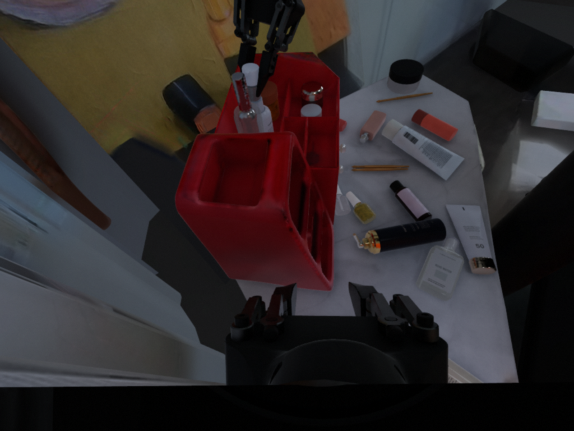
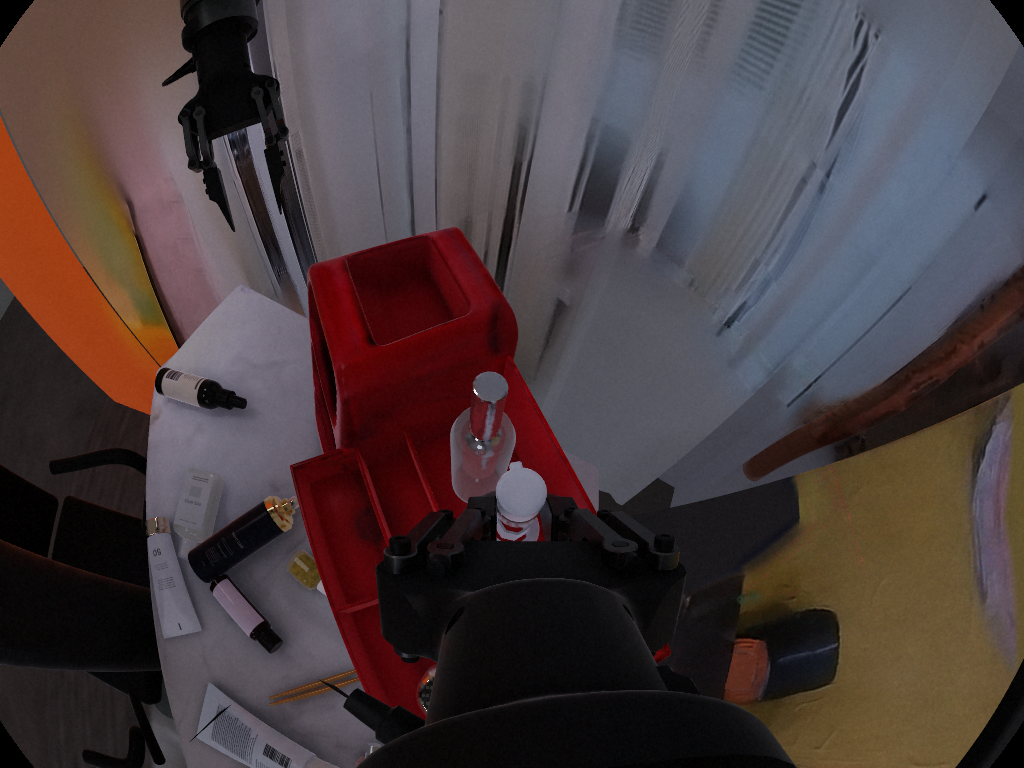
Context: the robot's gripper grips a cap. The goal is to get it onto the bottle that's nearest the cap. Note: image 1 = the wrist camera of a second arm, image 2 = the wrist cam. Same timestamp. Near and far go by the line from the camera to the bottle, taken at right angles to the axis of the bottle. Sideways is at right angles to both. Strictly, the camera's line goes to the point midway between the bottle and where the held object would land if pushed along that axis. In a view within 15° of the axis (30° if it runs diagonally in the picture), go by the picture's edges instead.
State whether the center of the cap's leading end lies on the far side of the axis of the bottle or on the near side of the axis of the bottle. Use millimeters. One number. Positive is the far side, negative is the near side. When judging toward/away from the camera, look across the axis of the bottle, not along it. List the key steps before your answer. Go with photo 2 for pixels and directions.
Photo 2: leading end at [517, 506], bottle at [514, 518]
Photo 1: leading end at [252, 97], bottle at [255, 99]
Let g be the gap along the axis, d the offset away from photo 2's camera, and s the offset to the right in photo 2
s ≈ -2.1 mm
In photo 2 it looks 6.8 mm out along the axis: 0.26 g + 0.97 d + 0.02 s = 6.8
In photo 1 it looks 3.7 mm out along the axis: 0.83 g - 0.2 d + 0.52 s = 3.7
Solving: g = 7.0 mm, d = 5.2 mm
Final answer: 5.2

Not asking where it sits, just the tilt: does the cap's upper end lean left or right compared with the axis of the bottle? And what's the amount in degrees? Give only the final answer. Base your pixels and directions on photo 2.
Left, 1 degree

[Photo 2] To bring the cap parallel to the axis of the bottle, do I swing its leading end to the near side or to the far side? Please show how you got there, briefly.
Leading end at [517, 506]
30 mm back along its center line: [520, 497]
If it were straight, that would be at [525, 490]
The difference has a component of 7.6 px to the near side
At about 1.89 px/mm, that's 7.6 / 1.89 = 4.0 mm
Its upper end leans asin(4.0 / 30) = 8° that way, so its leading end points to the far side
Final answer: Near side

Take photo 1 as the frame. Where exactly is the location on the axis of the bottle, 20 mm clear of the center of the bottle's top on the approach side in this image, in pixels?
[253, 87]

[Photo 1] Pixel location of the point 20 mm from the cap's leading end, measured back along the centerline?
[251, 84]

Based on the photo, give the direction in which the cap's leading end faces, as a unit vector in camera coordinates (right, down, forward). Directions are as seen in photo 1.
[-0.04, 0.58, 0.82]

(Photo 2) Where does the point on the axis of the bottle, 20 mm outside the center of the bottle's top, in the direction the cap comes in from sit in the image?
[519, 509]

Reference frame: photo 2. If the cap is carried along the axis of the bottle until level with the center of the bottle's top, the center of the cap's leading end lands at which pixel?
[515, 509]

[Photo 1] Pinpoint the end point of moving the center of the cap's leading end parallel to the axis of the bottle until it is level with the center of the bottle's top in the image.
[253, 101]

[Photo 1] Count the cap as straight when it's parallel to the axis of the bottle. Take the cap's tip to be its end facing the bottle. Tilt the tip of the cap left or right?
Right

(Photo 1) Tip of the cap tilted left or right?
Left
